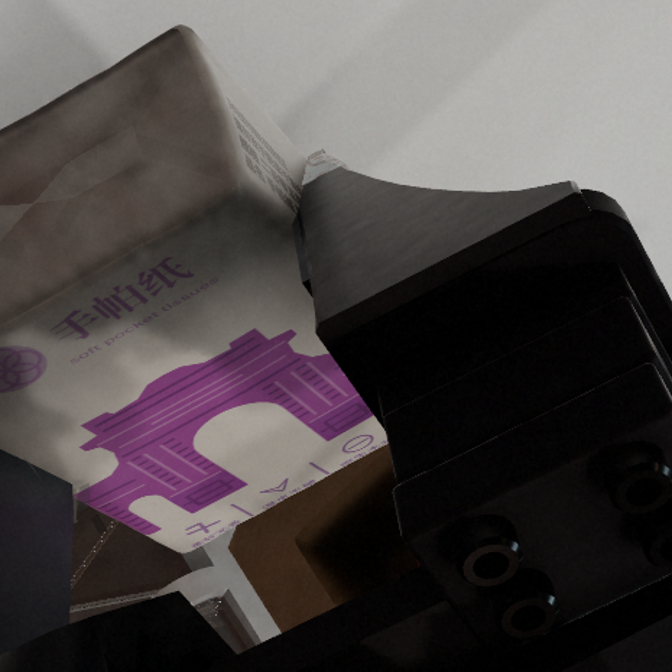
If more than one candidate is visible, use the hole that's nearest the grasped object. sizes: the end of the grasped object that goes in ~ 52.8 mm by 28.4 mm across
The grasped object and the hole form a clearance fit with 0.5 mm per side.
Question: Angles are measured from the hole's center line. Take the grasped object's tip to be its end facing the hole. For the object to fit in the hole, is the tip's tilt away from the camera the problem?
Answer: No
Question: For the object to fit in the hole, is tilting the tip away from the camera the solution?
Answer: Yes
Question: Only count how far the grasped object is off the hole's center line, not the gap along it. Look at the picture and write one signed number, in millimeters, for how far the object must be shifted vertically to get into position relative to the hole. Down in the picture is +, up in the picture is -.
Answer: +5 mm
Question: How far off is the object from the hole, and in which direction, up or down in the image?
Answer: 5 mm up
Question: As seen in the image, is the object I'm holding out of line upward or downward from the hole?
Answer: upward
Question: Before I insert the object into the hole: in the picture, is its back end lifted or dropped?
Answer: Lifted
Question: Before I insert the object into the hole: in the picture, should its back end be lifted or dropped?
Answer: Dropped
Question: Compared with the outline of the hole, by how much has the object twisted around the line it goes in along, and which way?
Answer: Clockwise, 14°.
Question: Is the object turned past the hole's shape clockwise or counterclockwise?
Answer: clockwise
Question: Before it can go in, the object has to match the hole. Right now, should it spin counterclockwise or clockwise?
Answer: counterclockwise
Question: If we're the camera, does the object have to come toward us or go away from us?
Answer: away from us
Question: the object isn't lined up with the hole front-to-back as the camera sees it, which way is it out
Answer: forward, toward the camera
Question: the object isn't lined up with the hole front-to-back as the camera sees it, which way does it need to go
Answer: back, away from the camera
